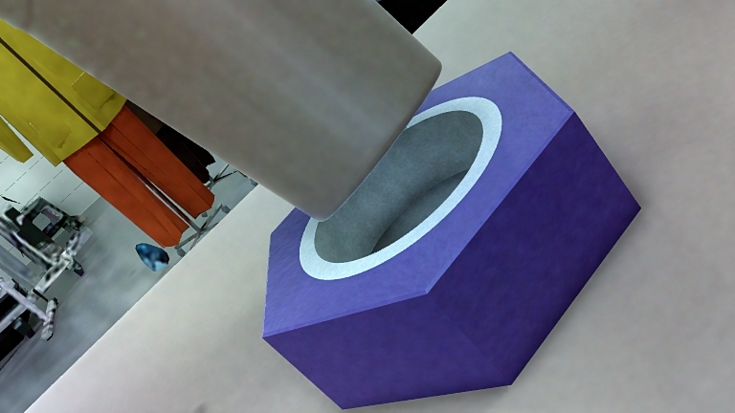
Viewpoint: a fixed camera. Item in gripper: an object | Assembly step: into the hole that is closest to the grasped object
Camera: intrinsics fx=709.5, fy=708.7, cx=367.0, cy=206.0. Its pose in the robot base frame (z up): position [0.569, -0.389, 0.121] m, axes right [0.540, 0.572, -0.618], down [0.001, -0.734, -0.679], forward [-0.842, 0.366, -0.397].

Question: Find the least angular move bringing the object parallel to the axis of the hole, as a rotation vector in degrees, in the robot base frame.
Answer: [-3, 19, 0]
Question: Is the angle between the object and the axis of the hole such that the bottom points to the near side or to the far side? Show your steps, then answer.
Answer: If it were straight, the object would be seen about 70° from end-on
It's seen about 85° from end-on
Its back end leans 85 - 70 = 15° to the far side, so its bottom points to the near side
So: Near side
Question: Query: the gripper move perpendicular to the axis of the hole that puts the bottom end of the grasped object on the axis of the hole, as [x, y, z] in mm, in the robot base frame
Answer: [-0.1, -5.8, 0.0]
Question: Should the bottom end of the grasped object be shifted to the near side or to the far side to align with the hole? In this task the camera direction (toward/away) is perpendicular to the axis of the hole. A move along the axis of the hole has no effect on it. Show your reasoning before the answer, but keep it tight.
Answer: Bottom at (381, 145), hole at (394, 182)
Gap along the axis ≈ 12.3 mm
Pushed straight in, it lands at (403, 170)
Its miss has a component of 3.0 px to the far side
Scale that way ≈ 1.16 px/mm
Offset = 3.0 / 1.16 = 2.6 mm
So: Near side
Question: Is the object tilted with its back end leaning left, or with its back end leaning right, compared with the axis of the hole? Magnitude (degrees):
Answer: Left, 11 degrees
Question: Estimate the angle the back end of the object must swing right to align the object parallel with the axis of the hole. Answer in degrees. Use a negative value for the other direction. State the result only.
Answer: 11
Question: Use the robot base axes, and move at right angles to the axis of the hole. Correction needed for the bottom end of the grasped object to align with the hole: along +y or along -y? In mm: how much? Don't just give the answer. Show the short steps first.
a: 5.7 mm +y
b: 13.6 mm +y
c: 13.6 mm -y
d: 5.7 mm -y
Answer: Move right ≈ -5.1 mm, along [0.46, 0.89, 0.00]
Move to the far side ≈ -2.6 mm, along [-0.89, 0.46, 0.00]
y: -5.1 × 0.89 + -2.6 × 0.46 = -5.7 mm
So: d
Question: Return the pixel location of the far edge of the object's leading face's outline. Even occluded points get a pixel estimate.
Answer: (379, 136)
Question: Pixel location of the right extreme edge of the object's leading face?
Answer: (443, 66)
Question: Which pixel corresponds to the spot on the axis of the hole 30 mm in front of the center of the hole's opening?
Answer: (338, 118)
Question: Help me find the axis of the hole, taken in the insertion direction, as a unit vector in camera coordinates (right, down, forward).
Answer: [0.62, 0.68, 0.40]
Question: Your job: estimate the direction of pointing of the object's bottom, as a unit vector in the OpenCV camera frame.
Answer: [0.79, 0.60, 0.12]
